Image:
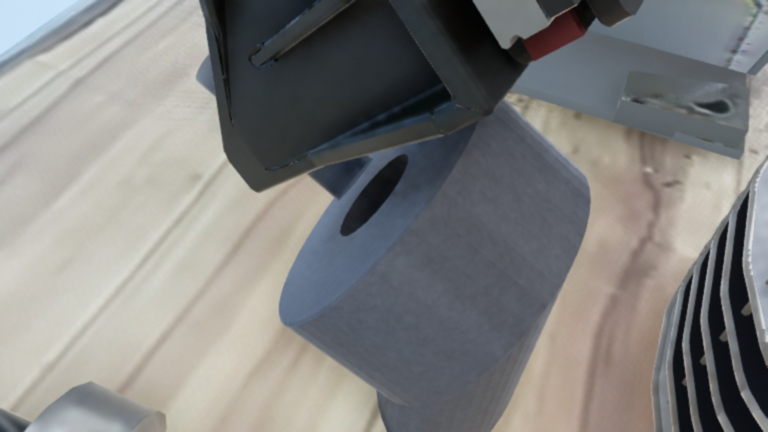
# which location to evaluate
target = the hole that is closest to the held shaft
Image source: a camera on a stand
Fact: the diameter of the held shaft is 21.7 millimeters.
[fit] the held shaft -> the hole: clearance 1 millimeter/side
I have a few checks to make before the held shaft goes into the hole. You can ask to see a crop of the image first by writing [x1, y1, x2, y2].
[280, 110, 440, 270]
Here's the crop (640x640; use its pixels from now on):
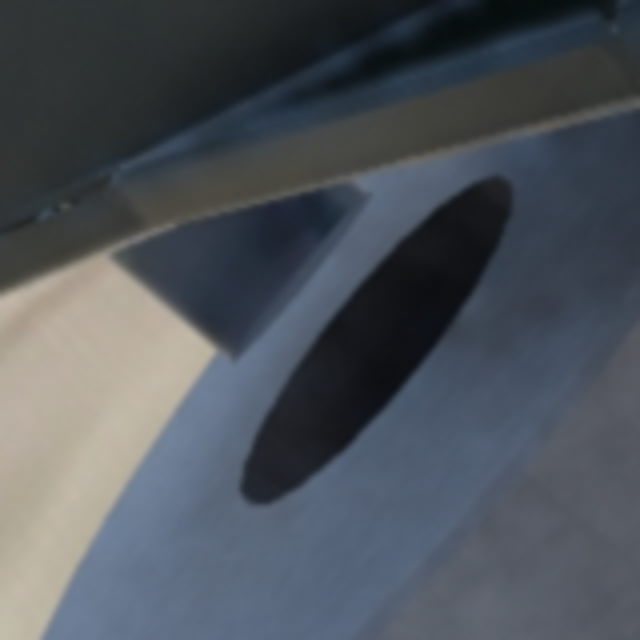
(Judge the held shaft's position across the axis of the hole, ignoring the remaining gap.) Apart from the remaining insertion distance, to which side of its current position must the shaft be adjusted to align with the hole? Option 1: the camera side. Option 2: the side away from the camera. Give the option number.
1
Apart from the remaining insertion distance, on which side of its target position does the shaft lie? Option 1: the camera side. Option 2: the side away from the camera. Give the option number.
2
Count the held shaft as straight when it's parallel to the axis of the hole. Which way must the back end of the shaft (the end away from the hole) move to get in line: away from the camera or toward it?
Toward it
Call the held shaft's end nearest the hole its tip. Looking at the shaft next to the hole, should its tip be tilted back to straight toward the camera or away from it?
Its tip should be tilted back away from the camera.
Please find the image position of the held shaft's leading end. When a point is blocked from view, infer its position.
(301, 277)
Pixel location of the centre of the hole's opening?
(374, 338)
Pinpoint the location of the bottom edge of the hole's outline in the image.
(242, 501)
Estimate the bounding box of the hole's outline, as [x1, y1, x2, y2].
[239, 175, 513, 505]
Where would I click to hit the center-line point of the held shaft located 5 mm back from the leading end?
(236, 223)
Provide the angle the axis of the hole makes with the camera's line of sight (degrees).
76
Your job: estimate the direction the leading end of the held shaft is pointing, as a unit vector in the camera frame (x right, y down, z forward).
[0.77, 0.64, 0.00]
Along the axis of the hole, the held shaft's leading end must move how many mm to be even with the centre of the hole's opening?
4.5 mm
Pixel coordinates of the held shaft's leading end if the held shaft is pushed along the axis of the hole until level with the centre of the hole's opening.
(359, 324)
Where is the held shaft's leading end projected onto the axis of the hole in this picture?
(314, 290)
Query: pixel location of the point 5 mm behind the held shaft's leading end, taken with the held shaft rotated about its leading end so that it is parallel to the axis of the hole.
(236, 224)
